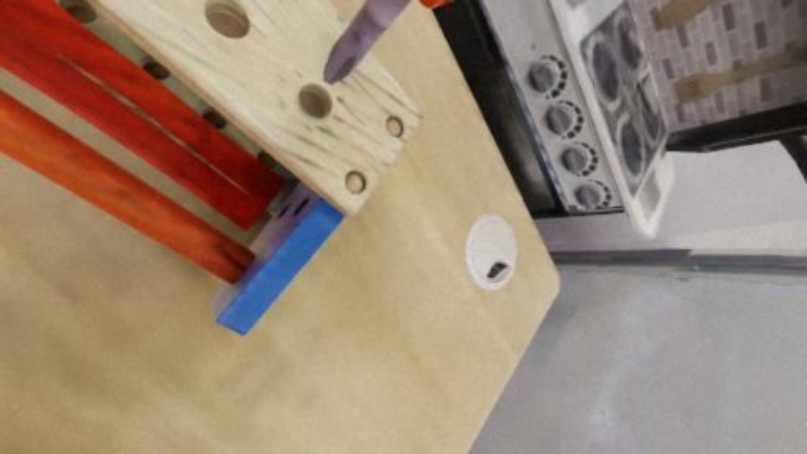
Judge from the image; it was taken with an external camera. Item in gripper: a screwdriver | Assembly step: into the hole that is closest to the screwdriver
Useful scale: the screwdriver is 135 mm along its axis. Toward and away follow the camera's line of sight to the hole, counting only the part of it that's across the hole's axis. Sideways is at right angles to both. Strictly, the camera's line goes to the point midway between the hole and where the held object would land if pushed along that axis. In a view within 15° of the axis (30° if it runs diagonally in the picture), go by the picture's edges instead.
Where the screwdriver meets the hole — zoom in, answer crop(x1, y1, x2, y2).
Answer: crop(240, 10, 400, 170)
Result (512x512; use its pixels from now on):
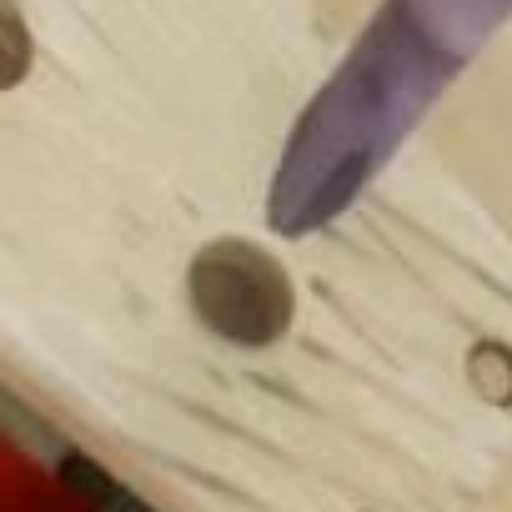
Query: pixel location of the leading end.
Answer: [281, 222]
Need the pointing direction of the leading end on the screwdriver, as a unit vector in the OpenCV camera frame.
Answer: [-0.60, 0.16, 0.78]
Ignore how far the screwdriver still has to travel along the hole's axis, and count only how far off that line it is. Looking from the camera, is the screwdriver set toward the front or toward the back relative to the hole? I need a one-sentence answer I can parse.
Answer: It is set toward the back.
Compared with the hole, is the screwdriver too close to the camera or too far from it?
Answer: Too far
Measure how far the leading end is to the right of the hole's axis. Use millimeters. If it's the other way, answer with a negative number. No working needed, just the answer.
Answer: -1.7
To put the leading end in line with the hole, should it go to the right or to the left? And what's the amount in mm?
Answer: 1.7 mm right
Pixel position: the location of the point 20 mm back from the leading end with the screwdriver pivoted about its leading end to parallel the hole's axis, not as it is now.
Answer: [349, 141]
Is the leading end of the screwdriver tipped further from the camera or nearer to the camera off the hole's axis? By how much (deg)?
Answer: 7.5° nearer
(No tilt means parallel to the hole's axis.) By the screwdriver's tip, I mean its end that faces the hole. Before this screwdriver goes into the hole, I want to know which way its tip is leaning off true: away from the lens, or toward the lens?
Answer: Toward the lens
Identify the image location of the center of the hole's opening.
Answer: [243, 289]
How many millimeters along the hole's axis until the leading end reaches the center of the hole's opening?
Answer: 14.4 mm
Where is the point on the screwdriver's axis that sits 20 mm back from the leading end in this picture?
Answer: [357, 122]
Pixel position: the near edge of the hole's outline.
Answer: [212, 326]
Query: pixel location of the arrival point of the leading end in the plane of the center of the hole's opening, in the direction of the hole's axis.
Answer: [242, 268]
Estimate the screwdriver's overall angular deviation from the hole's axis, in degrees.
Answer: 7.6
